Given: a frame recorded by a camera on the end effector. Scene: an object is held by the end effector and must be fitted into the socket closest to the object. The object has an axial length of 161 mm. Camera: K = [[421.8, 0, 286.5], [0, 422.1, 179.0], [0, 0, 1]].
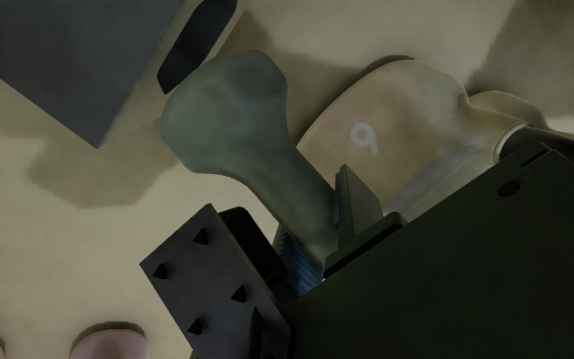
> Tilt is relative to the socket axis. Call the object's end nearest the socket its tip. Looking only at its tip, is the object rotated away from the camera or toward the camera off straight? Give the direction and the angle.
Away from the camera, 2°
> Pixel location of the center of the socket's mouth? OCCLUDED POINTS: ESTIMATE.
[200, 39]
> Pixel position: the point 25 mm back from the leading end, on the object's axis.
[235, 125]
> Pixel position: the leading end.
[194, 79]
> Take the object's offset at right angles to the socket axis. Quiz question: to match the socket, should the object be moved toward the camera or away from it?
Away from it
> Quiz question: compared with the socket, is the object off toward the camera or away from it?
Toward it
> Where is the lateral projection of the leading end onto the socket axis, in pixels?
[220, 55]
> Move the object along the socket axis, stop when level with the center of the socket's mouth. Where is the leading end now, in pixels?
[172, 62]
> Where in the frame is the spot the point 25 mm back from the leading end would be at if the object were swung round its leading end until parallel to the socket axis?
[243, 116]
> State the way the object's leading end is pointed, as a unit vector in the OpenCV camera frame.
[-0.66, -0.75, -0.07]
